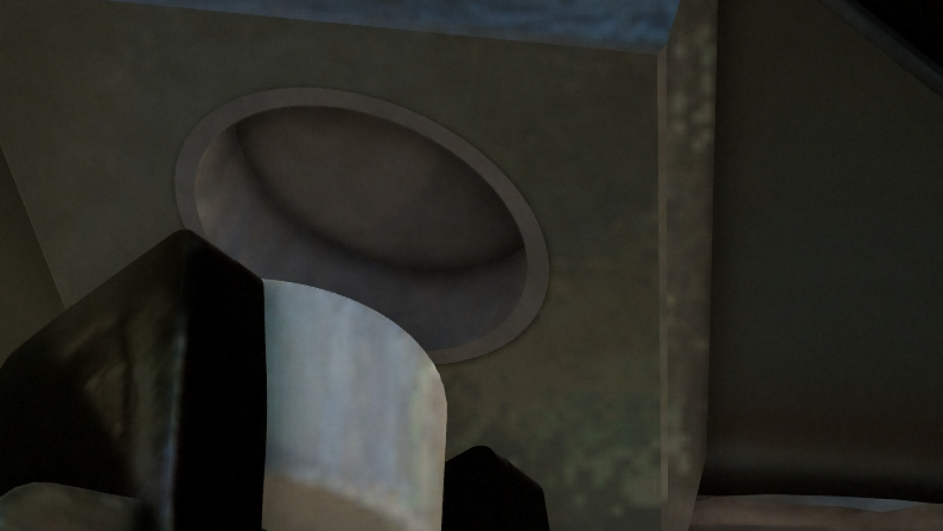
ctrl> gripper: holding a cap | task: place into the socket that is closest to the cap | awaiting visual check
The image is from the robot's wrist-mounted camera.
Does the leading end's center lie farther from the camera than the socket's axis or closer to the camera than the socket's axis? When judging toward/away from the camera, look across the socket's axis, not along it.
Closer

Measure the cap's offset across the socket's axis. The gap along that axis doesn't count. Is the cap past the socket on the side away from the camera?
No

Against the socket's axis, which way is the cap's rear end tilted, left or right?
Right

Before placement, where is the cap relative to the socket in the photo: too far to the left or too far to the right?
It's too far to the left.

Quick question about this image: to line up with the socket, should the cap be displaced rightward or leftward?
It should be displaced rightward.

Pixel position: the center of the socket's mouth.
(358, 236)

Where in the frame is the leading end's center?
(263, 389)

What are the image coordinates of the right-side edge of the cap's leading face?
(438, 426)

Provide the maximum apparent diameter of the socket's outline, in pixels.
348

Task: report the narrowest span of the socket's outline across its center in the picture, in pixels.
221

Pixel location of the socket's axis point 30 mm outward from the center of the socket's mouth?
(244, 506)

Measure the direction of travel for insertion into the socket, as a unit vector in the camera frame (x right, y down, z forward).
[0.31, -0.77, 0.56]

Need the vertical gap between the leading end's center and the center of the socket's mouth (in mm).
20

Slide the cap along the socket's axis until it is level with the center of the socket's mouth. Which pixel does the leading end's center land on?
(340, 211)

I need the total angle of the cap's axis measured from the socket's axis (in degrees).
14
